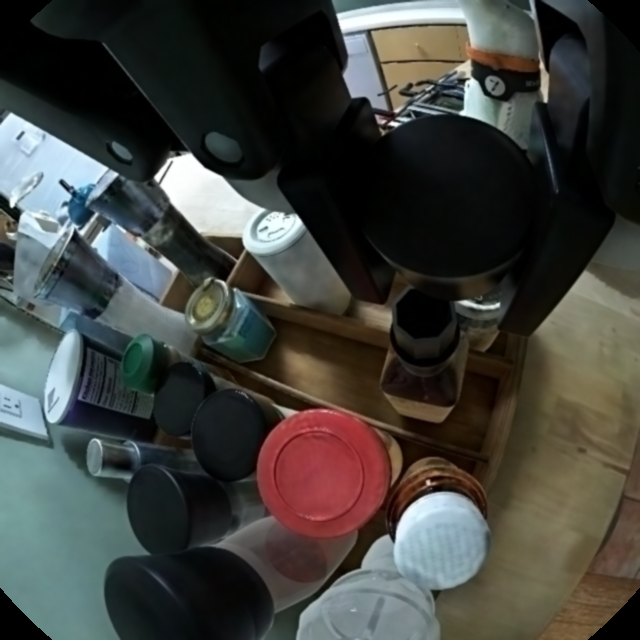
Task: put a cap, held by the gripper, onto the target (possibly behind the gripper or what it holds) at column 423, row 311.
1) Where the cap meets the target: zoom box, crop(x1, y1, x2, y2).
crop(230, 130, 560, 460)
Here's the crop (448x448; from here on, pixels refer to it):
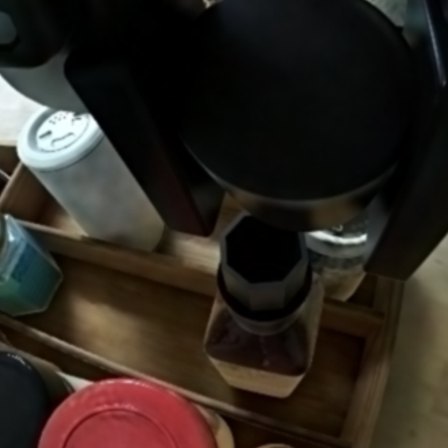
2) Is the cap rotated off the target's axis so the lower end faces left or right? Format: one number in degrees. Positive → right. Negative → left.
4
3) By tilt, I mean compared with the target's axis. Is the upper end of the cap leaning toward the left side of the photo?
Yes
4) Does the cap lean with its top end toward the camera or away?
toward
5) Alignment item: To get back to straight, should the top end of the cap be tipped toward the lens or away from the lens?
The top end should be tipped 19° away from the lens.
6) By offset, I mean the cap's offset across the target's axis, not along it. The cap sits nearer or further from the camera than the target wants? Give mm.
Nearer, 1 mm.
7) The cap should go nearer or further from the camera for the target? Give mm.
Further, 1 mm.
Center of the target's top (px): [262, 246]
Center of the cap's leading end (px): [301, 143]
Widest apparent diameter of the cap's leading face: 173 px
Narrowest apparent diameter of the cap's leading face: 163 px
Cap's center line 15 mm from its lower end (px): [296, 92]
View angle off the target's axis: 26°
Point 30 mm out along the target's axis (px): [256, 164]
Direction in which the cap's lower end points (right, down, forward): [0.45, 0.10, 0.89]
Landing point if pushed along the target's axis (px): [293, 253]
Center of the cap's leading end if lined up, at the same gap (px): [253, 137]
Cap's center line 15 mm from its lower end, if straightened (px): [301, 60]
